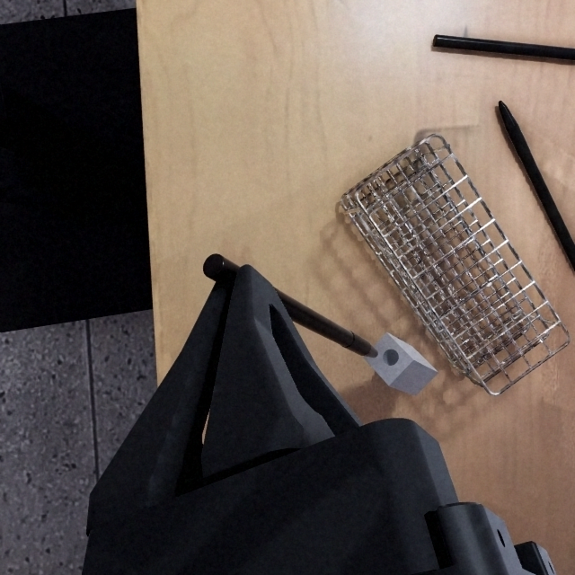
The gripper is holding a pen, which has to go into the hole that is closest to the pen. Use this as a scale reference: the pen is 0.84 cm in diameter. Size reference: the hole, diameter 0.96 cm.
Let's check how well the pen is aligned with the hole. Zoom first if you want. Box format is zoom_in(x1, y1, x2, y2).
zoom_in(330, 320, 430, 420)
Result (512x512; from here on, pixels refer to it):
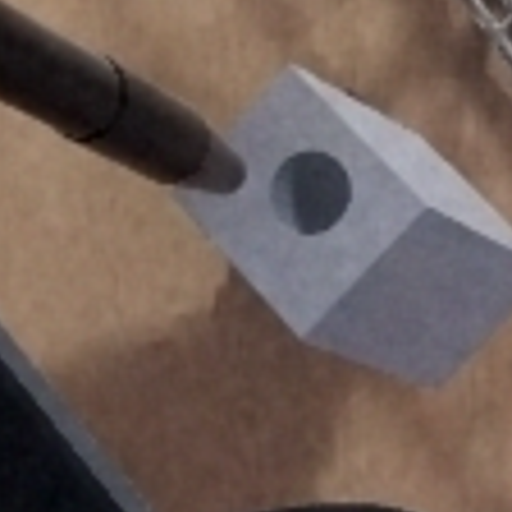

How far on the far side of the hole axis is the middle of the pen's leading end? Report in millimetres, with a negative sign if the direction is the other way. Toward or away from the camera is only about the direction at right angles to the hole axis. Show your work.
Leading end at (238, 180), hole at (310, 192)
Gap along the axis ≈ 27.5 mm
Pushed straight in, it lands at (340, 227)
Its miss has a component of 41.9 px closer to the camera
Scale that way ≈ 8.43 px/mm
Offset = 41.9 / 8.43 = 5.0 mm
=> -5.0

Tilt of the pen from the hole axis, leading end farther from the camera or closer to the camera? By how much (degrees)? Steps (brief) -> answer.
If it were straight, the pen would be seen about 26° from end-on
It's seen about 22° from end-on
Its back end leans 26 - 22 = 4° closer to the camera, so its leading end points farther from the camera
=> farther, 4°
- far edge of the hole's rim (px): (273, 175)
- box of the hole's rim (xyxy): [270, 150, 350, 235]
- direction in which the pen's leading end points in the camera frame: [0.48, 0.29, 0.83]
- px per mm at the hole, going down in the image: 9.0
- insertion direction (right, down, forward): [0.55, 0.29, 0.79]
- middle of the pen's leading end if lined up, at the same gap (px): (207, 143)
